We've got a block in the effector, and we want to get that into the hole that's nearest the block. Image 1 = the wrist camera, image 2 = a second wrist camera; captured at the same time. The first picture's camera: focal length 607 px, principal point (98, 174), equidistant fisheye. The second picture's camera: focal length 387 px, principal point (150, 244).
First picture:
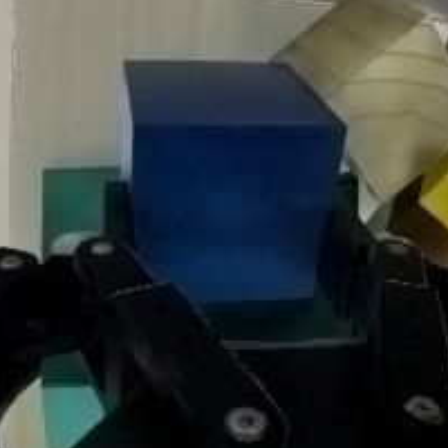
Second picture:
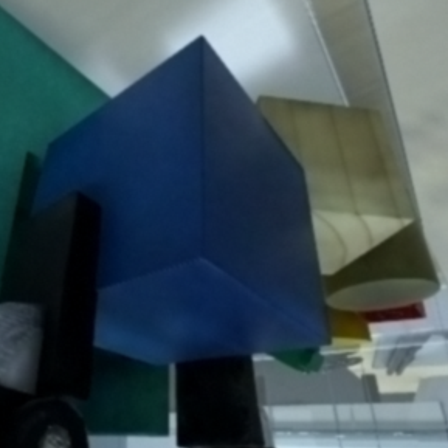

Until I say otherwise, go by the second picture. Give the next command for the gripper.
Roll the block 3.8 degrees counterclockwise, as seen from its tail end. Then slide it straight in.
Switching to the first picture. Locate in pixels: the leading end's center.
(208, 249)
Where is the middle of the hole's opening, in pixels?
(205, 265)
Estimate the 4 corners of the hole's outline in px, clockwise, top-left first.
(113, 225), (261, 217), (313, 311), (131, 326)
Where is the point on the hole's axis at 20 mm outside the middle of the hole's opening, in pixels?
(211, 210)
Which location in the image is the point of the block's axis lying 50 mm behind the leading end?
(223, 94)
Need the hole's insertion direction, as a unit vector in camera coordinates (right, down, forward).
[0.00, 0.89, 0.46]
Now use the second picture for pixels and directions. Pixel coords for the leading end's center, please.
(104, 259)
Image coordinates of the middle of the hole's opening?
(90, 263)
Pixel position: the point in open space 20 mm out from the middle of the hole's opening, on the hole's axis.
(138, 244)
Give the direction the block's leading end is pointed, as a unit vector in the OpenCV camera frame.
[-0.76, 0.27, 0.60]
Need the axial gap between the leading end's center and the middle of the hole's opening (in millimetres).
6 mm
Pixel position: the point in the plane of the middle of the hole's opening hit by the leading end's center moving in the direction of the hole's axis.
(90, 264)
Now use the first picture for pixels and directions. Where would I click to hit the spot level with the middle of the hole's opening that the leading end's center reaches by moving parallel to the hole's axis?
(206, 266)
